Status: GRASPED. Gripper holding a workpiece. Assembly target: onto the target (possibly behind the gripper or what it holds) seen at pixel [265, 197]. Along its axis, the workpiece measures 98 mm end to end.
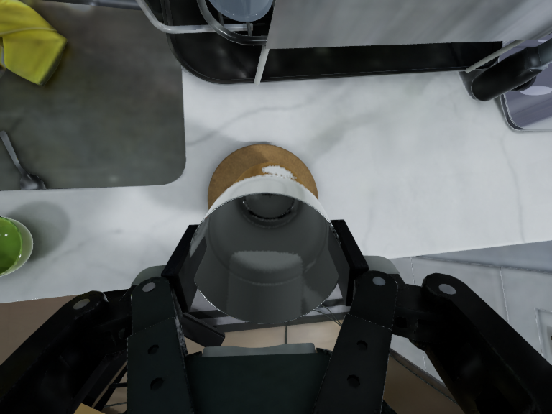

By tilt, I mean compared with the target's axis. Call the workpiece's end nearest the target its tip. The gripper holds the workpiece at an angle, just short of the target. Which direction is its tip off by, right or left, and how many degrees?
Right, 10 degrees
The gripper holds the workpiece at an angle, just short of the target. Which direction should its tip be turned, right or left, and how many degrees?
Left, 10 degrees
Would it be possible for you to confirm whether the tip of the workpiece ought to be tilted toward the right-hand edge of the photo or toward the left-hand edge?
It ought to be tilted toward the left-hand edge.
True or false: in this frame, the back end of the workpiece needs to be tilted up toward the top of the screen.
True
